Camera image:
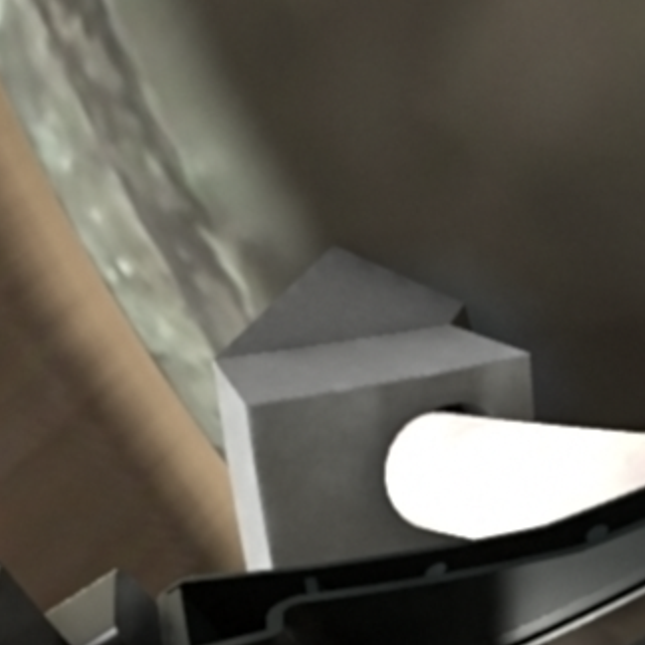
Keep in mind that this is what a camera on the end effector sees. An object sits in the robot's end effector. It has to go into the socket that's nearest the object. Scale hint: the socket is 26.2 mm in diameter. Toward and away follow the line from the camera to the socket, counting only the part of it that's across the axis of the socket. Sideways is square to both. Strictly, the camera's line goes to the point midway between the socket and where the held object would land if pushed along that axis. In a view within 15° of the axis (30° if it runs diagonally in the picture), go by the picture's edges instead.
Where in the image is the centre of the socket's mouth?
(456, 463)
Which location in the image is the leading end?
(435, 470)
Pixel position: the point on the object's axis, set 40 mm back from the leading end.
(574, 492)
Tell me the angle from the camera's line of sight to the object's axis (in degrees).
34.5 deg
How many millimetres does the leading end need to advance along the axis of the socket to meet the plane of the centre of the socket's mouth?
3.0 mm
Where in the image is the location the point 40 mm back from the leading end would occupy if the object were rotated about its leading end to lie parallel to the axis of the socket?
(539, 545)
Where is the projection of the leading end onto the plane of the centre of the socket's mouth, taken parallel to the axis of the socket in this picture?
(429, 466)
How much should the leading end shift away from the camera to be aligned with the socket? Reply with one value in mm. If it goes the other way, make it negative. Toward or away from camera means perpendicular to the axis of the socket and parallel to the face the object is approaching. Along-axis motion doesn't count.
4.8
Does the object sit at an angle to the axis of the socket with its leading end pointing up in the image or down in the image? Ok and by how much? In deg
down, 15.1 deg
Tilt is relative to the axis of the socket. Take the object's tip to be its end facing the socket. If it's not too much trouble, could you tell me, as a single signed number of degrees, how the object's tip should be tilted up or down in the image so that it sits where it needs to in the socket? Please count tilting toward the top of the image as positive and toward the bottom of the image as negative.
+15.1°
